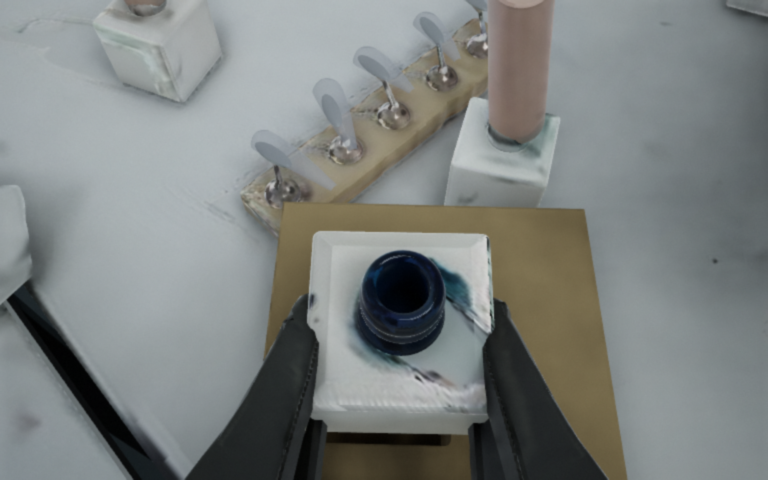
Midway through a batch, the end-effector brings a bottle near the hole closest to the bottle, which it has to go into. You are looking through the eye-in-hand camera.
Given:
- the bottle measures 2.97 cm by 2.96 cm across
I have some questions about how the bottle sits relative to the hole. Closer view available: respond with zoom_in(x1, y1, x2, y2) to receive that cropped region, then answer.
zoom_in(250, 130, 600, 480)
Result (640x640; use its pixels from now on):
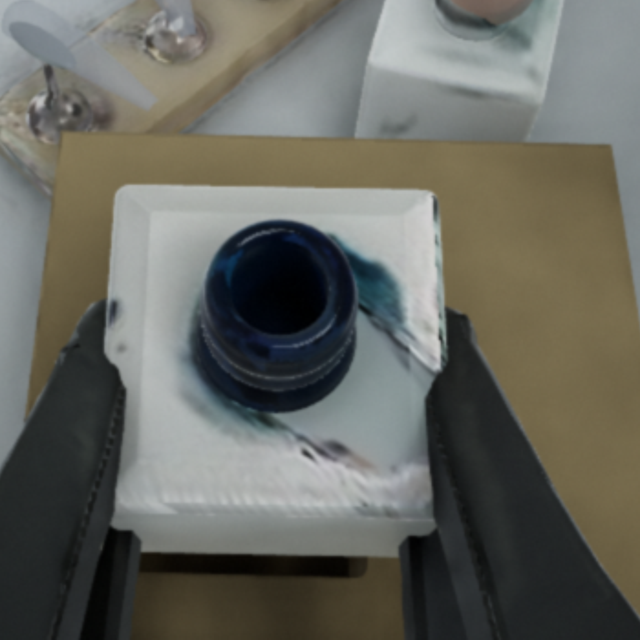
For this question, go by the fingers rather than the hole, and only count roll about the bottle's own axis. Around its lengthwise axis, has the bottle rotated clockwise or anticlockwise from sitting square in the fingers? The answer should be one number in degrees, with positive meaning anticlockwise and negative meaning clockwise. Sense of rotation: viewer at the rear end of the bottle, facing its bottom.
0
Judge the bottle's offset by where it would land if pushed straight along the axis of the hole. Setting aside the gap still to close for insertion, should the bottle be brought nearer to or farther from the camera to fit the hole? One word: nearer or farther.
farther
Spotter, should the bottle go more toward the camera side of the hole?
No
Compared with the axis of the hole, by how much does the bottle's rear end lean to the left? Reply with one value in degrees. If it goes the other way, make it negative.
0
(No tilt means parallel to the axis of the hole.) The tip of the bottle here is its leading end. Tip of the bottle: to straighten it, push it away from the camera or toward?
Toward
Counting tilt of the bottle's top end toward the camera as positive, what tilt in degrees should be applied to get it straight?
-6°
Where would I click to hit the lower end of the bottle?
(269, 413)
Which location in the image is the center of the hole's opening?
(240, 447)
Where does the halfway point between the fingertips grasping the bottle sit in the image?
(273, 342)
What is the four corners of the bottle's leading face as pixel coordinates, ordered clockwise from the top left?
(139, 281), (402, 286), (413, 558), (123, 552)
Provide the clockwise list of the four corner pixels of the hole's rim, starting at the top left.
(125, 330), (361, 336), (367, 578), (105, 571)
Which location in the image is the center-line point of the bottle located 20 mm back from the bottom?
(273, 362)
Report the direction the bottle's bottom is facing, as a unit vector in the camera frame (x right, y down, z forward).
[0.00, 0.40, 0.91]
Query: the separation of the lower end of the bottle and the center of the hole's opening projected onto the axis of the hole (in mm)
21.6 mm
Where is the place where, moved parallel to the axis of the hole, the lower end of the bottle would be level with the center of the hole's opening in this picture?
(265, 473)
